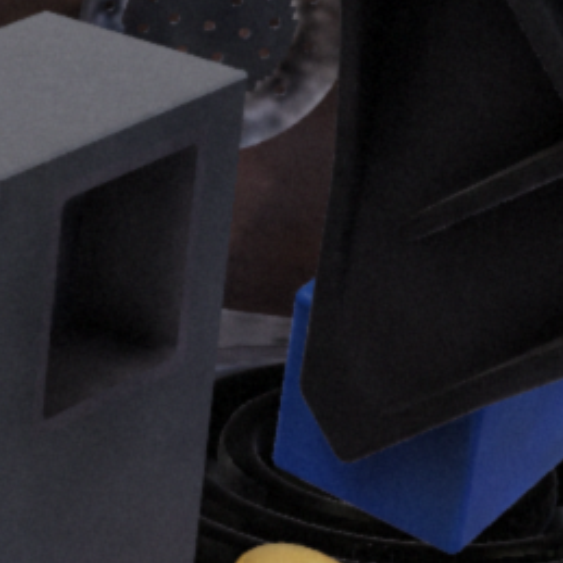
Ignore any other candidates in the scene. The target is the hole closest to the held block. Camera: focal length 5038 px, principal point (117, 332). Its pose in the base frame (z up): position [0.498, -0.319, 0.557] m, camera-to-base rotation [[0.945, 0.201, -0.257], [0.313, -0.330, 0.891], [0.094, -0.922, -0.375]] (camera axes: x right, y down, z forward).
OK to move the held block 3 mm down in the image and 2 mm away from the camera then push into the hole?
No. Swing the held block's tail end 7° up in the image and 4° towards the camera, pivoting on its leading end. Twist it 12° clockwise, as seen from its tail end. Then make that move, and push it straight in.
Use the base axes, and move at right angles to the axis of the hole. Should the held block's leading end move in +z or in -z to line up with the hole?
-z
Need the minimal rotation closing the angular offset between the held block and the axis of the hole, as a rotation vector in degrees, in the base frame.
[-2, -8, 0]
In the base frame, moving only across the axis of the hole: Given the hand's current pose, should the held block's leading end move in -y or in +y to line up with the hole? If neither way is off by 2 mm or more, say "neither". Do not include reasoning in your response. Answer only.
neither
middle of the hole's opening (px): (121, 280)
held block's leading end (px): (342, 328)
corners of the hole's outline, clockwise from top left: (63, 200), (198, 141), (176, 355), (41, 422)
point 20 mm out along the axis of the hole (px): (244, 321)
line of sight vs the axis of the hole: 61°
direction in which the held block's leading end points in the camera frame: [-0.81, -0.41, 0.42]
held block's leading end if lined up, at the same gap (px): (340, 353)
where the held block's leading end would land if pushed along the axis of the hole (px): (123, 255)
